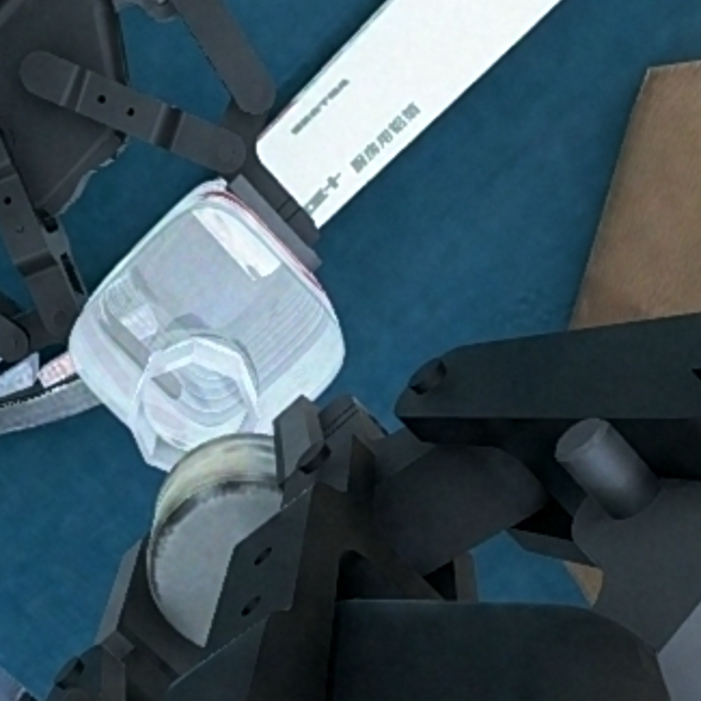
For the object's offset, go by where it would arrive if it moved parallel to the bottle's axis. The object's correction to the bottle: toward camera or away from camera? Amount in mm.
Toward camera, 9.4 mm.

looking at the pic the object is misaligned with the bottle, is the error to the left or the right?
to the right
